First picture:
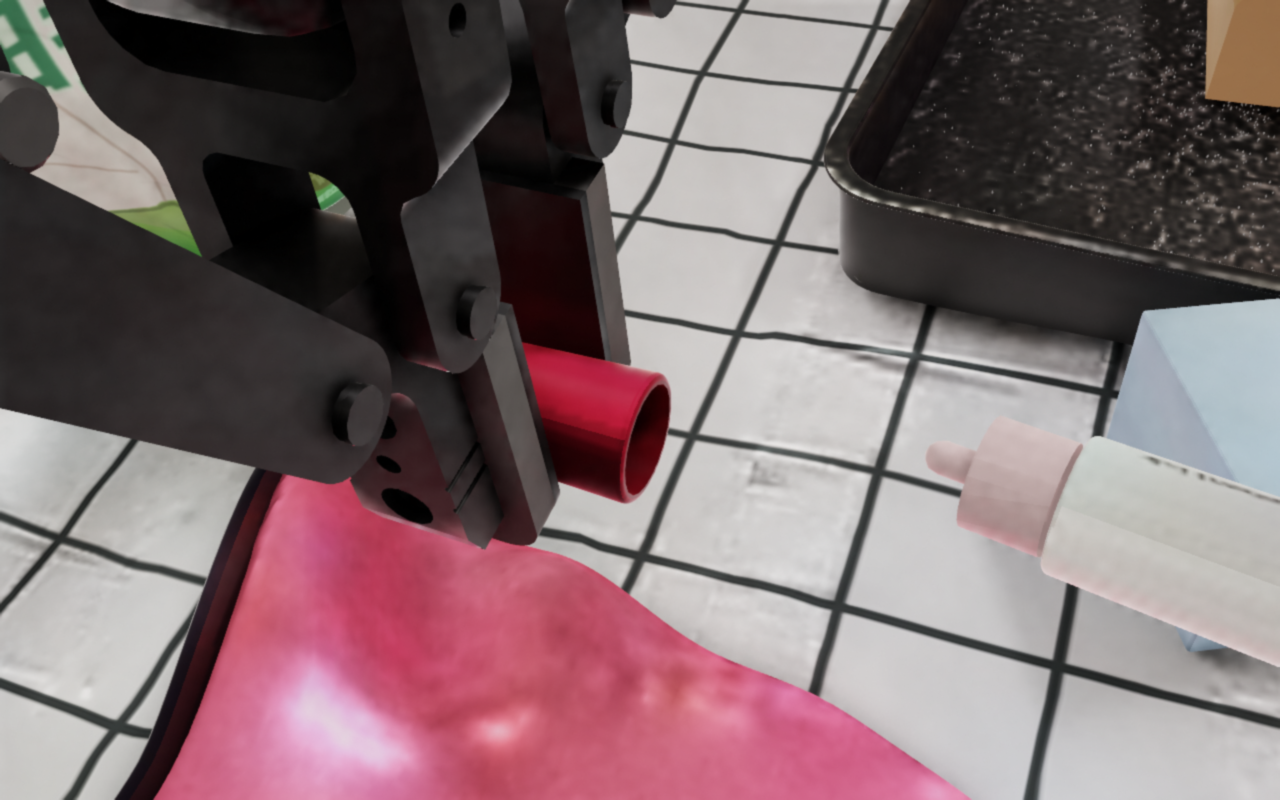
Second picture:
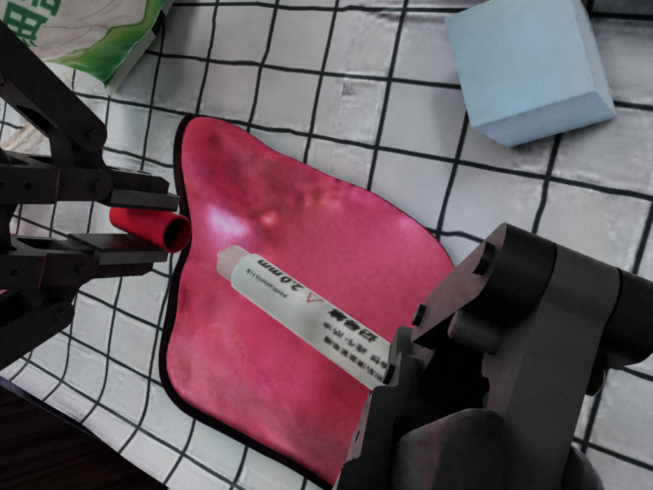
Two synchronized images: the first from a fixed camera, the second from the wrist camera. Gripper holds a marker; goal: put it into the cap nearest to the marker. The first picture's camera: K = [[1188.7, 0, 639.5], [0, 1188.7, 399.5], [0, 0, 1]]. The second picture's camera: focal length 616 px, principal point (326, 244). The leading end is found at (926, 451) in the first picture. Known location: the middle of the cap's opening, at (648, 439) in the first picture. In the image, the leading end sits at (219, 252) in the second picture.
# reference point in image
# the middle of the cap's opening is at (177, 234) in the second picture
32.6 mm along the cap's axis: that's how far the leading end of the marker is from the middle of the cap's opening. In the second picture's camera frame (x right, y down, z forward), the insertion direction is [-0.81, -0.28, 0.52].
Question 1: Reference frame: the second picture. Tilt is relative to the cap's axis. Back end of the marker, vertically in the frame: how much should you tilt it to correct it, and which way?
10°, up
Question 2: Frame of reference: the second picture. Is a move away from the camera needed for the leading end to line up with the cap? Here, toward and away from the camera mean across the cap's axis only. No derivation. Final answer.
yes
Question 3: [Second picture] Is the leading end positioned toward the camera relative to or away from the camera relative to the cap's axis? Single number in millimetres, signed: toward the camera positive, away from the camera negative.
9
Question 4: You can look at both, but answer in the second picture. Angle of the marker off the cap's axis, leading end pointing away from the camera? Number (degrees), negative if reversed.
1
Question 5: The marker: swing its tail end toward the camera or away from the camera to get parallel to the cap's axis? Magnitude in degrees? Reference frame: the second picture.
away, 1 degree
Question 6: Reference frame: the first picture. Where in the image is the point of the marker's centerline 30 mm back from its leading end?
(1218, 559)
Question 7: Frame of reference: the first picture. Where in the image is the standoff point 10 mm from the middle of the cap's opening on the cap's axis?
(725, 461)
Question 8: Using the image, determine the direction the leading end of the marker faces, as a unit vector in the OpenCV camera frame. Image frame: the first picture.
[-0.83, -0.33, 0.44]
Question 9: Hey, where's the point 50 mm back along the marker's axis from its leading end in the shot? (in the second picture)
(314, 319)
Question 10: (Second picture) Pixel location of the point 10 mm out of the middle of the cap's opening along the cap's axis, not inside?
(194, 241)
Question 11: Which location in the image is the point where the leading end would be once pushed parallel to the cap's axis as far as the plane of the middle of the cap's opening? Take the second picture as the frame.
(161, 229)
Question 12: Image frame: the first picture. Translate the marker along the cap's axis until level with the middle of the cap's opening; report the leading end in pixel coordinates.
(647, 379)
